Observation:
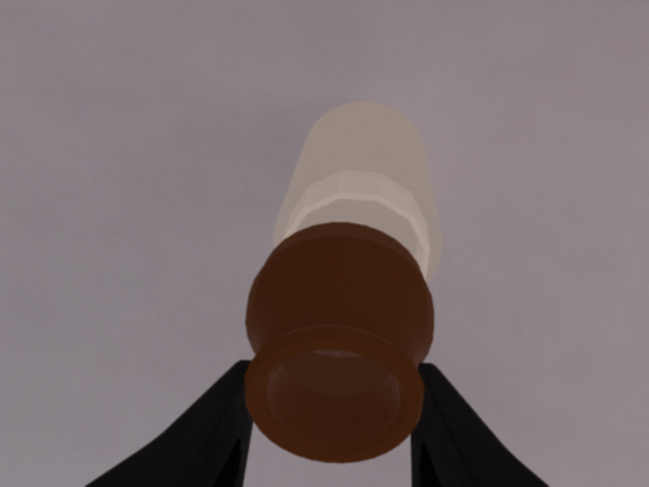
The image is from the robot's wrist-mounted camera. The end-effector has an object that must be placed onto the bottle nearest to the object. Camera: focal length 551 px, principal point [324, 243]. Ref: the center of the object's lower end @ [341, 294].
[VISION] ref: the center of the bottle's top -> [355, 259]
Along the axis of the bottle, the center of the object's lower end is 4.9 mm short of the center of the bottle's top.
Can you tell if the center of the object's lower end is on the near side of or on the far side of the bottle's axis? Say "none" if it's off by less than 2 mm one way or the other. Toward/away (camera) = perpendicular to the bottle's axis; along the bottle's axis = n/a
Far side
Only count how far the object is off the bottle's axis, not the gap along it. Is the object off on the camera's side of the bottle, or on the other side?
the other side
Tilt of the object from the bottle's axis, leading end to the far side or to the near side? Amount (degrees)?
Near side, 1°
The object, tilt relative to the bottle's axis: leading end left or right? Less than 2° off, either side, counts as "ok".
ok
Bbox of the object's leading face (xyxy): [259, 222, 425, 357]
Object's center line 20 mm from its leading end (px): [336, 353]
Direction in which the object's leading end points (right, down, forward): [0.08, -0.51, 0.86]
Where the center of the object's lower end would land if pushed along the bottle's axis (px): [342, 283]
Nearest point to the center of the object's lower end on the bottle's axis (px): [354, 271]
